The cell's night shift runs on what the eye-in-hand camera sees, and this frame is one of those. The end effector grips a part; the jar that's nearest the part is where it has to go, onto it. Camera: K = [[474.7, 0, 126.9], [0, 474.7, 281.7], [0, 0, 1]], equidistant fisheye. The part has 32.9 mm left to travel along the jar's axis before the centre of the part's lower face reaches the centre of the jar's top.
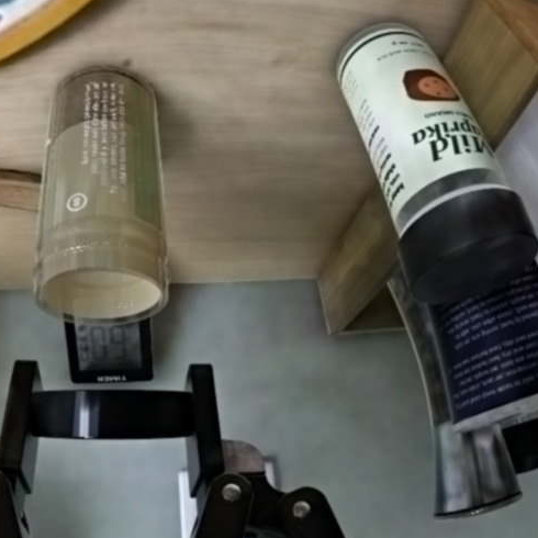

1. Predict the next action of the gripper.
Tilt the part's back end 10° toward the viewer, pivoting on its leading end. Shift the part 3 mm to the left and 1 mm away from the viewer. Then push it straight on.
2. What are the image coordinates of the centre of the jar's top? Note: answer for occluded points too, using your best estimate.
(101, 300)
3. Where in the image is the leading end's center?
(112, 395)
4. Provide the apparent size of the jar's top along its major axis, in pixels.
135 px
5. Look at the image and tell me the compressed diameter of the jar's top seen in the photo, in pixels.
57 px
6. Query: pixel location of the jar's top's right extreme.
(168, 300)
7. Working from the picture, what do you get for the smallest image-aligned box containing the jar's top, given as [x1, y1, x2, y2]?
[34, 268, 168, 325]
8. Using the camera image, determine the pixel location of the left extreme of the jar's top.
(33, 300)
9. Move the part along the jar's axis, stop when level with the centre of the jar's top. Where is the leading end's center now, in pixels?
(111, 298)
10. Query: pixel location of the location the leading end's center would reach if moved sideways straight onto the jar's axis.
(101, 396)
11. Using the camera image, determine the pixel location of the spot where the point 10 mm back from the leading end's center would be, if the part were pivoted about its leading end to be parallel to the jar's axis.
(112, 426)
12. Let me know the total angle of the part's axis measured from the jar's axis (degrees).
10°
